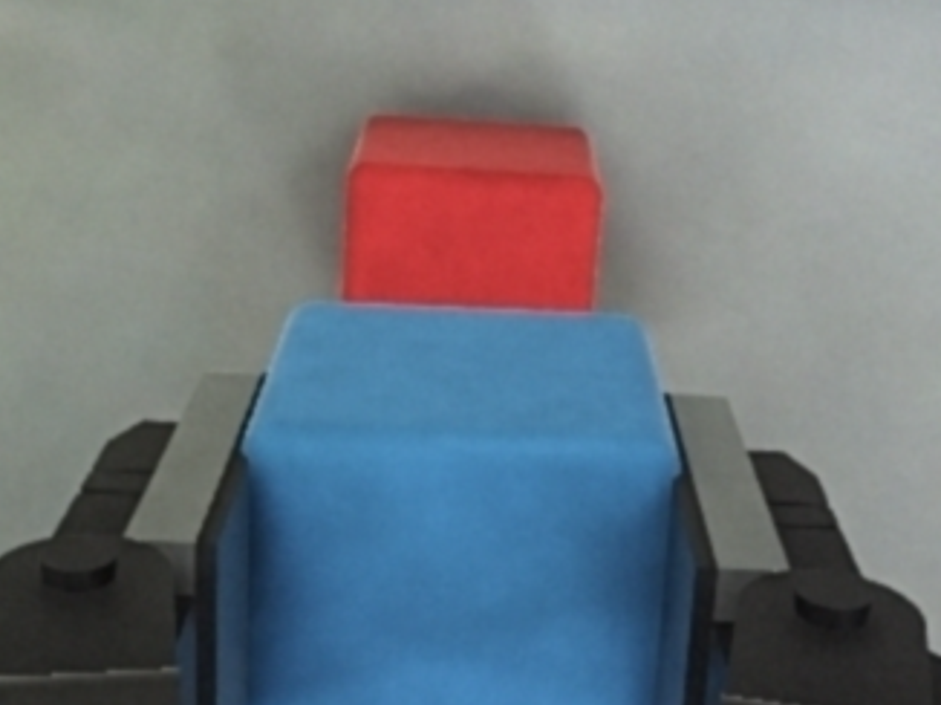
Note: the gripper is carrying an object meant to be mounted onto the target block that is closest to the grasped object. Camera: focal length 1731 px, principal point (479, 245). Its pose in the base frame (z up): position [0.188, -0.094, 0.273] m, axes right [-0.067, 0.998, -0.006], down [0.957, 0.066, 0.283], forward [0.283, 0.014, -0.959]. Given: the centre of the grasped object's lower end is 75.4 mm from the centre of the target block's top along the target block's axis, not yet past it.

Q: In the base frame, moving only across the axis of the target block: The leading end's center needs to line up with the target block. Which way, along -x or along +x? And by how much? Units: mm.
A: +x, 7.3 mm
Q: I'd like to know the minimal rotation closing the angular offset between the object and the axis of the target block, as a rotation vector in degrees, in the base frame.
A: [0, 0, 0]
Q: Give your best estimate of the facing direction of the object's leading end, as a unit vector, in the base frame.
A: [0.00, 0.00, -1.00]
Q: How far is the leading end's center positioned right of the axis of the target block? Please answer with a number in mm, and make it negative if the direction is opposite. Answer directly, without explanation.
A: 0.1
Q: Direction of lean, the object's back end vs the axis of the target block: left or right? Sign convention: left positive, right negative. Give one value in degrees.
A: 0
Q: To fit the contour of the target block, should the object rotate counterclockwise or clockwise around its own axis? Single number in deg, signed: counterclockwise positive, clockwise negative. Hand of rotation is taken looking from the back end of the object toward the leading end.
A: -2
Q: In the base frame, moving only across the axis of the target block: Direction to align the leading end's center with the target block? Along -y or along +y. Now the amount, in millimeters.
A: +y, 0.1 mm
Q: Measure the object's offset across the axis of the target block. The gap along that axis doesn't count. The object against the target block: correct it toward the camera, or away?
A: away
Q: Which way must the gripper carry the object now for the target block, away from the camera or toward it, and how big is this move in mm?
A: Away from the camera, 7.3 mm.
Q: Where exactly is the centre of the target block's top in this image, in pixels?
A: (466, 310)
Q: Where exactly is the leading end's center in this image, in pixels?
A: (461, 484)
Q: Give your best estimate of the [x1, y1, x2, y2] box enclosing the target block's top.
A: [337, 168, 602, 446]
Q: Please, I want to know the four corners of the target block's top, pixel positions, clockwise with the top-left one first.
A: (349, 168), (602, 185), (578, 446), (337, 430)
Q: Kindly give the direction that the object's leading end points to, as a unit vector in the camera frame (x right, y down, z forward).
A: [0.01, -0.28, 0.96]
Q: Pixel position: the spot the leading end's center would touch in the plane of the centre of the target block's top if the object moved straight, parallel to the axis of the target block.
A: (469, 261)
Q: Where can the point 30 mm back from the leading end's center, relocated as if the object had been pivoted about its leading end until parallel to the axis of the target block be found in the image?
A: (455, 636)
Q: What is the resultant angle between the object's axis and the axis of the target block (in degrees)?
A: 0 deg
